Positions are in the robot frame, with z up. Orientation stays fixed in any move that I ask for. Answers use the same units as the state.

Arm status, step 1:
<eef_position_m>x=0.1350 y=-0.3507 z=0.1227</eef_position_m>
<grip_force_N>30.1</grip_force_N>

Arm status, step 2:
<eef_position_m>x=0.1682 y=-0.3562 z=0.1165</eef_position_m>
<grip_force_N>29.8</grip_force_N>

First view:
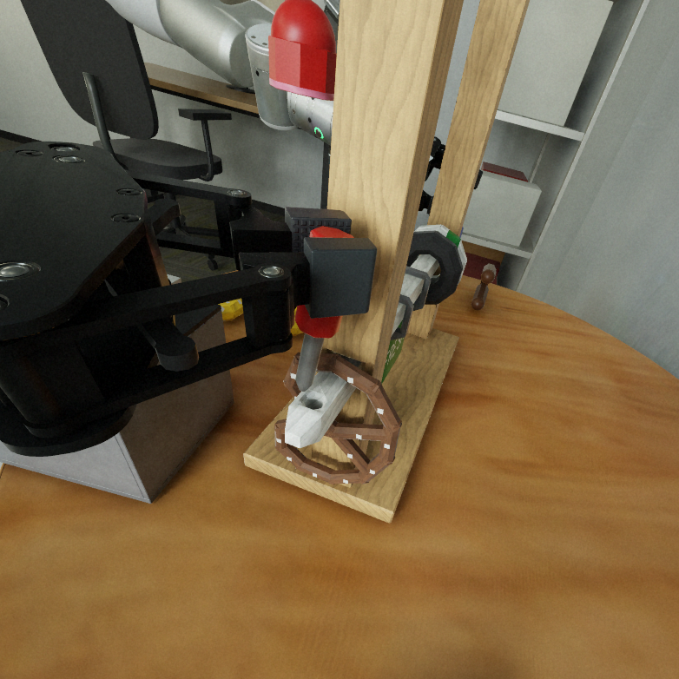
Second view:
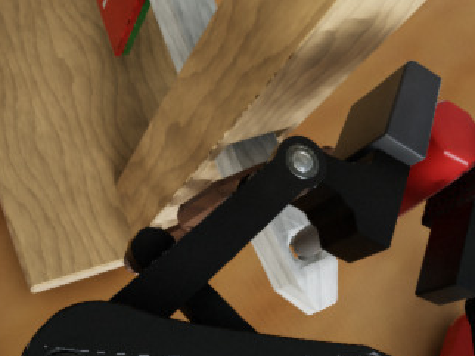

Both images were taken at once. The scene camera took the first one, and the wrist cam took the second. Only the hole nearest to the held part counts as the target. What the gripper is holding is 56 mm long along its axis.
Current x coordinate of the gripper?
0.1682 m
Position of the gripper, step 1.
x=0.1350 y=-0.3507 z=0.1227
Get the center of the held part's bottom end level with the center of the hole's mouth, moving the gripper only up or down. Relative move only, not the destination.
x=0.0000 y=0.0000 z=-0.0035
